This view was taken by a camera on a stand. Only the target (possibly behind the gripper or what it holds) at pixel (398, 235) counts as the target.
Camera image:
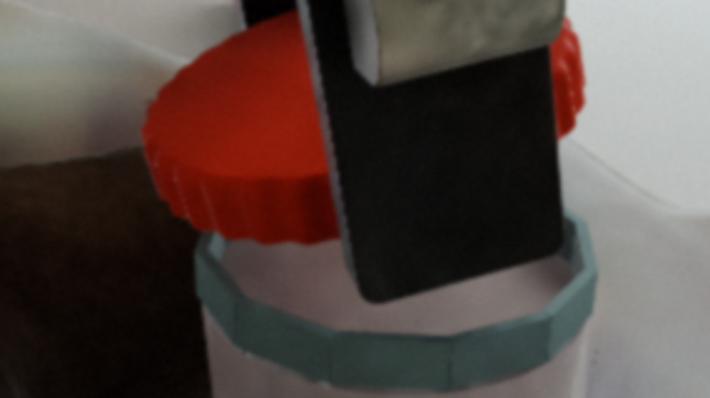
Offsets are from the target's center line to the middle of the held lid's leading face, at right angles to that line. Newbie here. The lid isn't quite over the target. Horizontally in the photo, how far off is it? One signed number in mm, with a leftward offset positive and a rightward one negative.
+3.8 mm
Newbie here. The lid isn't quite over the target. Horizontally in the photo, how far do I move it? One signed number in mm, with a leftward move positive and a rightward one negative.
-3.8 mm
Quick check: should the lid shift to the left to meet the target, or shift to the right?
It should shift to the right.
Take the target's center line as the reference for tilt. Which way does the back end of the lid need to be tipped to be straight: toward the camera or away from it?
The back end needs to be tipped away from the camera.
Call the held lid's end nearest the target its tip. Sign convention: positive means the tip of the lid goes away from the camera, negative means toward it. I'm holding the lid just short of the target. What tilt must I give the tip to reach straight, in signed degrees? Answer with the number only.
-4.3
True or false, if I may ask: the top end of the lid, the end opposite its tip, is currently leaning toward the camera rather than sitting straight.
True
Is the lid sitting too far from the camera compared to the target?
Yes
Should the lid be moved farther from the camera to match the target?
No
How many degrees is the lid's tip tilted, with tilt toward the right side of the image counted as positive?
14.6°
